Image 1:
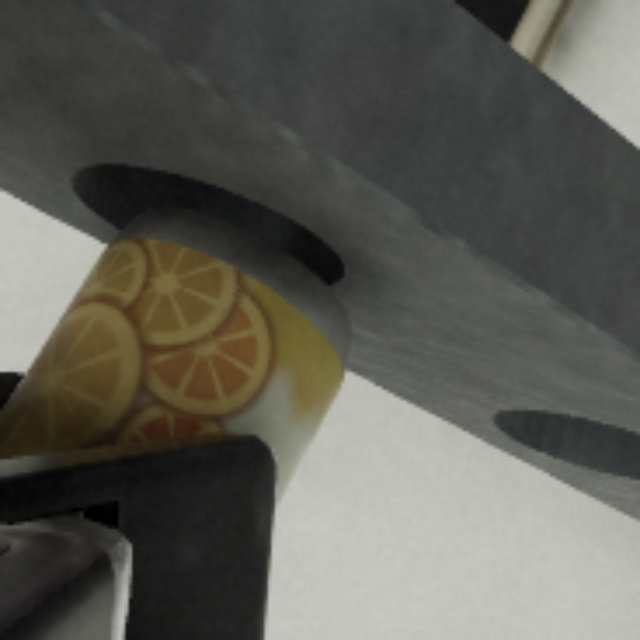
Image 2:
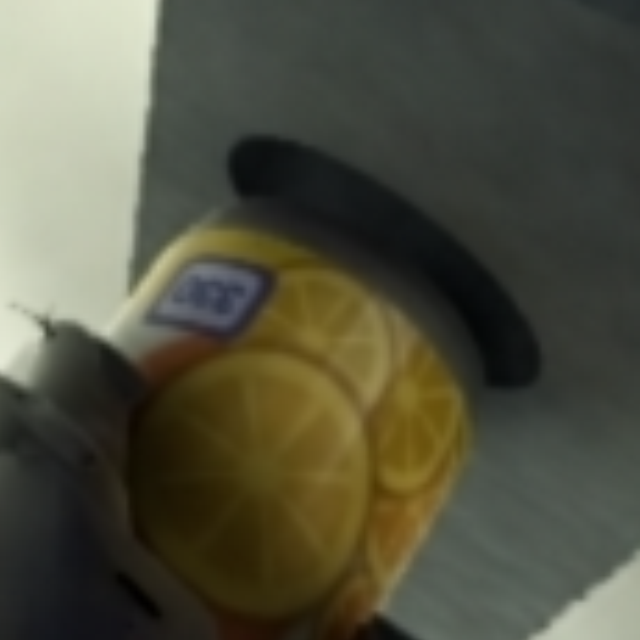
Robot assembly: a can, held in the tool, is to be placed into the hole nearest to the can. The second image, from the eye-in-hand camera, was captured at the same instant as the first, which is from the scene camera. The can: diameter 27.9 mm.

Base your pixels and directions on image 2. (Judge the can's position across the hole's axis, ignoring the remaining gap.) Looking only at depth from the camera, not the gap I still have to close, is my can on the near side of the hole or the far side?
It's on the far side.

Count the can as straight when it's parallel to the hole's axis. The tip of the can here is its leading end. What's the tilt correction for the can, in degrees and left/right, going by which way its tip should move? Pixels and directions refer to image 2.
2° right

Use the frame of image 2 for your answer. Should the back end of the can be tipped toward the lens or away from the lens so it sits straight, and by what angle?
Away from the lens, 14°
